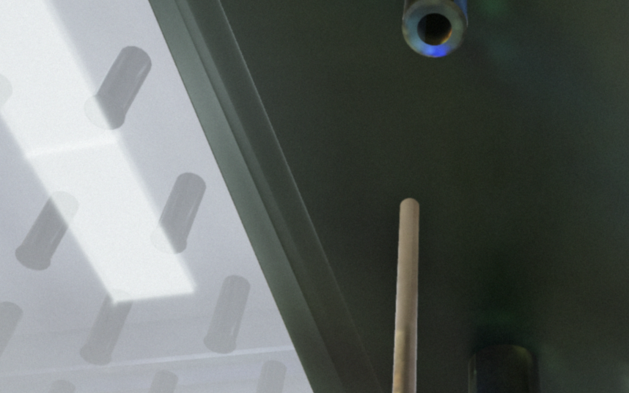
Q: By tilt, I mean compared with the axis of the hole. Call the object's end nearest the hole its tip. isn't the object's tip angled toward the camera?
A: yes
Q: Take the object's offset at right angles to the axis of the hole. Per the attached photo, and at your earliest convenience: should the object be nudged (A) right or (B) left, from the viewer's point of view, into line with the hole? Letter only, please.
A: A
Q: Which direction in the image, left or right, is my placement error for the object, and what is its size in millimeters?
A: Left, 1.3 mm
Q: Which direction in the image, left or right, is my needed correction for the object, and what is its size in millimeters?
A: Right, 1.3 mm
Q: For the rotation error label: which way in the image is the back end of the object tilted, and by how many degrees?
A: Right, 2°
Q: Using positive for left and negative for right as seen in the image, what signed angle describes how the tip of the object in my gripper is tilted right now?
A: 2°
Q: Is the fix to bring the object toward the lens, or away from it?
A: Toward the lens, 14.7 mm.
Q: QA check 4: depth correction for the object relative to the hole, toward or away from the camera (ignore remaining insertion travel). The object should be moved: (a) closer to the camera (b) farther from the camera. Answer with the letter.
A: a
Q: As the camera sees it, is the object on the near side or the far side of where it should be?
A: the far side
